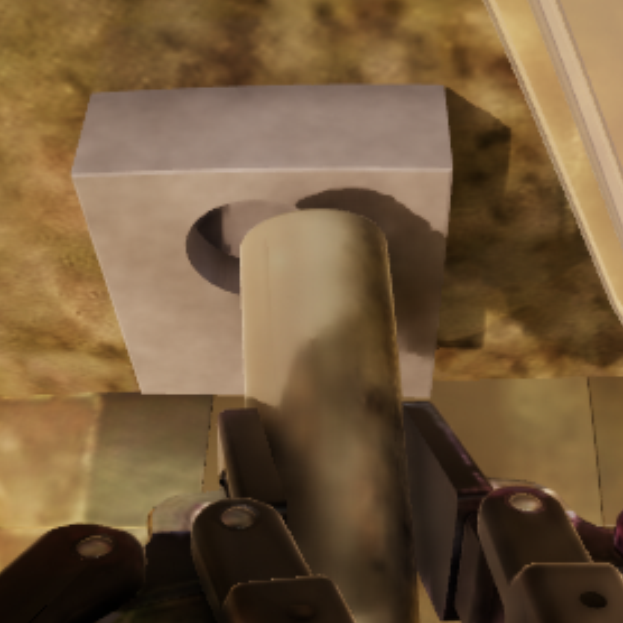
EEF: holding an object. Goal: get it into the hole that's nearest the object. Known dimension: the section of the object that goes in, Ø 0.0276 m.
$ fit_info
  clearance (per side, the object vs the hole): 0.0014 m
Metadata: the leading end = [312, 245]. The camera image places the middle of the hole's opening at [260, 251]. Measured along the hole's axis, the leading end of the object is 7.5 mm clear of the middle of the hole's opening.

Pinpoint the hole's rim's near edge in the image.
[262, 199]
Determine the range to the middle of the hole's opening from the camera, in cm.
20.4 cm
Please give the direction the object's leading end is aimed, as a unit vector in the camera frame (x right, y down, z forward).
[-0.01, -0.94, 0.34]
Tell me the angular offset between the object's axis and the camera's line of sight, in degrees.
59
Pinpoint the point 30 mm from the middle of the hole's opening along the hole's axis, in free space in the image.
[250, 374]
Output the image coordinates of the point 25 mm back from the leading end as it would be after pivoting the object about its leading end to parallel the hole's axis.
[308, 354]
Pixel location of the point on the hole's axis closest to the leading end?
[258, 280]
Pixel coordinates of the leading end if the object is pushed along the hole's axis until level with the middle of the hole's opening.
[314, 216]
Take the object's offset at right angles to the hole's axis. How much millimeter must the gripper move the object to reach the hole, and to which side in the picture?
10.1 mm to the left
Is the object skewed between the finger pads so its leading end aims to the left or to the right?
Right
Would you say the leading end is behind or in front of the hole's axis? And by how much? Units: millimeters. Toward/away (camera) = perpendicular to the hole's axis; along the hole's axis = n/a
11.4 mm in front
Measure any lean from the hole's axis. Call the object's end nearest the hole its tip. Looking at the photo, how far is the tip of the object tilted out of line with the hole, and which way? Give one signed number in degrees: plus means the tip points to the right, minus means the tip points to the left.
-6°
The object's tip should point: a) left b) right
b
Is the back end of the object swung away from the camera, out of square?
Yes
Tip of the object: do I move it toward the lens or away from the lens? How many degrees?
Away from the lens, 10°
